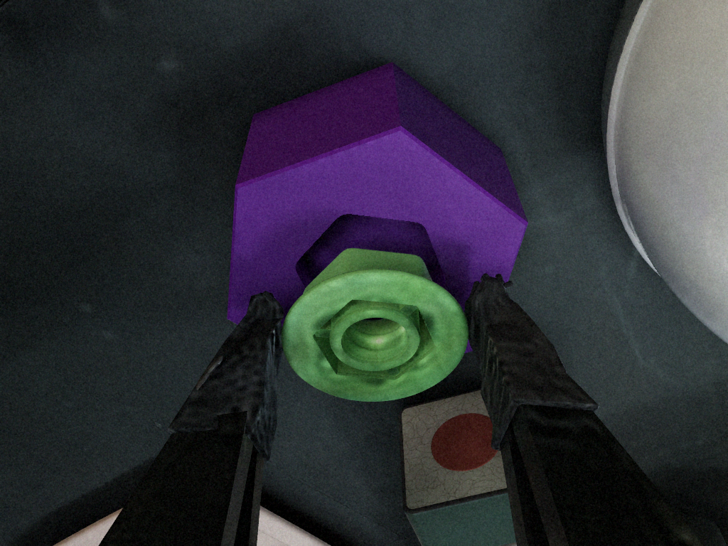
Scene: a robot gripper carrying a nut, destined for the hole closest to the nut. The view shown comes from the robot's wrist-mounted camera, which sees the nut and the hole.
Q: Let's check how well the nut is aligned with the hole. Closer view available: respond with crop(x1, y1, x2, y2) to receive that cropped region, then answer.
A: crop(200, 130, 500, 430)
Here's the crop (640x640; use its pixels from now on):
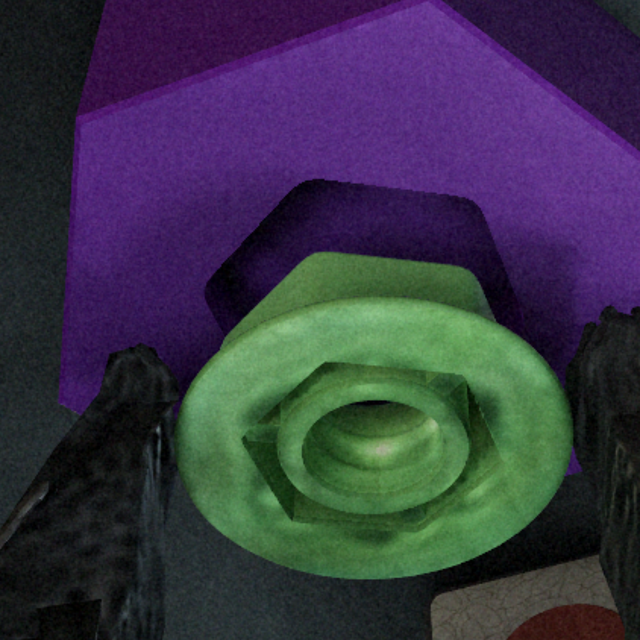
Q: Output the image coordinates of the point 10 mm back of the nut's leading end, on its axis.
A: (373, 432)
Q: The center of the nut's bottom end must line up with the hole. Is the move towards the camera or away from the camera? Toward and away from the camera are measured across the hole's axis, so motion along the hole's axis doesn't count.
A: towards
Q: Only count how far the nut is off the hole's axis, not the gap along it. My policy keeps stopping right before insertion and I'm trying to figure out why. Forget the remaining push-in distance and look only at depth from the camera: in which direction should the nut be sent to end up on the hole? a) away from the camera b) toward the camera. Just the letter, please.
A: b
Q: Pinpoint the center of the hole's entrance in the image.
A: (365, 308)
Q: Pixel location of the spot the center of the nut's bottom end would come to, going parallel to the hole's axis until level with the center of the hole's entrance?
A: (368, 333)
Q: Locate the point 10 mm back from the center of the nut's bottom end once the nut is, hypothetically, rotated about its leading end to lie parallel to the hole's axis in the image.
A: (372, 424)
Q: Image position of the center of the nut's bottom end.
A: (369, 354)
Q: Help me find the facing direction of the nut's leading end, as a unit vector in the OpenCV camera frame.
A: [-0.02, -0.66, 0.75]
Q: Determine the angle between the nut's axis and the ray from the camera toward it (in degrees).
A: 43
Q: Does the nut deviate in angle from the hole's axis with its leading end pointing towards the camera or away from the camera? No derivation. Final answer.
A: towards
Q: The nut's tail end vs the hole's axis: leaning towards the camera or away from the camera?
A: away
